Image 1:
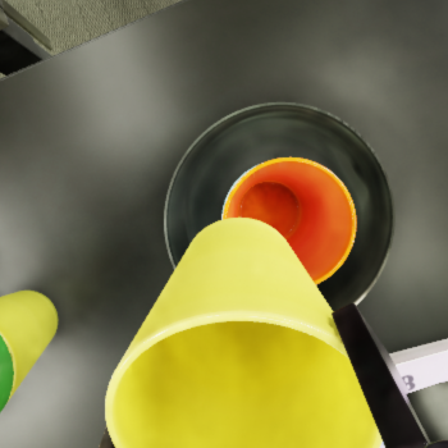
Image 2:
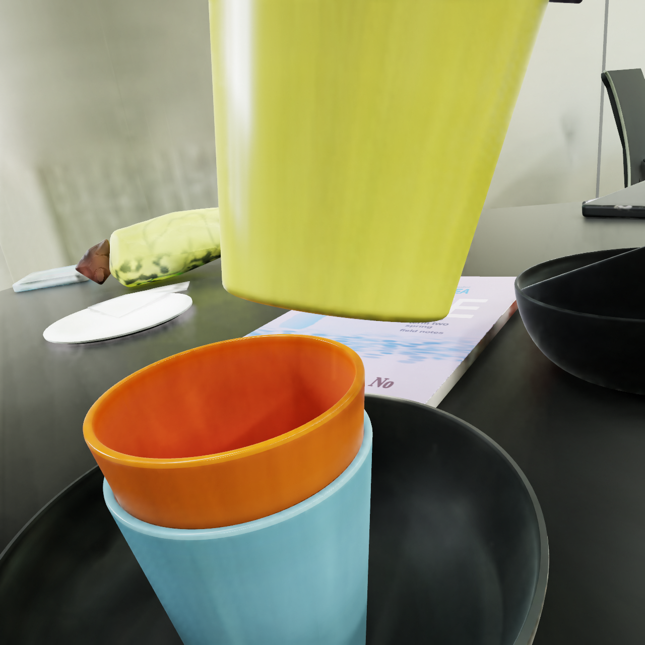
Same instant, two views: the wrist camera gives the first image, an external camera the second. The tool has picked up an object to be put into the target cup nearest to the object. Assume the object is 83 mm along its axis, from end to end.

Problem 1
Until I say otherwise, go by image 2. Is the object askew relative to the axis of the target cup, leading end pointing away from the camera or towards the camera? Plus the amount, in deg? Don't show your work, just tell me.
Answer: towards, 8°

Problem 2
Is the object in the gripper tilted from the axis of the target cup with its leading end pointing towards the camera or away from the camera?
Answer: towards

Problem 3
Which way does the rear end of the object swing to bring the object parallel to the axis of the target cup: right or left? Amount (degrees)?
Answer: left, 17°

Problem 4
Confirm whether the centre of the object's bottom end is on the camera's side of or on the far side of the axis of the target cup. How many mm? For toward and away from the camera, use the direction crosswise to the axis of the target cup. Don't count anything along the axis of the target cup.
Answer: camera's side, 16.3 mm

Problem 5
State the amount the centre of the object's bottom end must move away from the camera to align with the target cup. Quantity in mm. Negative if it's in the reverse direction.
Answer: 16.3
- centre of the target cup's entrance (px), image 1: (289, 224)
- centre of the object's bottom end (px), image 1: (239, 264)
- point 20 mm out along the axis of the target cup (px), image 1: (297, 229)
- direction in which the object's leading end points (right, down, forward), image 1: [0.05, -0.34, 0.94]
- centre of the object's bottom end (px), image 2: (334, 302)
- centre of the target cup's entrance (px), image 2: (228, 382)
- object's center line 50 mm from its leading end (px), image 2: (362, 90)
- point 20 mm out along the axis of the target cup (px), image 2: (213, 316)
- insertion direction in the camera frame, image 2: [0.14, 0.94, 0.32]
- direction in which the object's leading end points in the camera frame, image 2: [-0.13, 0.98, 0.15]
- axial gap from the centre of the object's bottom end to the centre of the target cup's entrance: 22.6 mm
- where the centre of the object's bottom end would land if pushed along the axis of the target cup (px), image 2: (346, 384)
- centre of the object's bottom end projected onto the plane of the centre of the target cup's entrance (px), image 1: (236, 255)

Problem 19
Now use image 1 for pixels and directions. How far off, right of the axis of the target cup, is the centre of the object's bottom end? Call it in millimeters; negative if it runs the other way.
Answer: -30.5

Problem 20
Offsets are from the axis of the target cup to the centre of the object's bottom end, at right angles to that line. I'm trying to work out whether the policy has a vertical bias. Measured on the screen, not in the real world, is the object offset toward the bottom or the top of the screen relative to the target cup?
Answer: Bottom
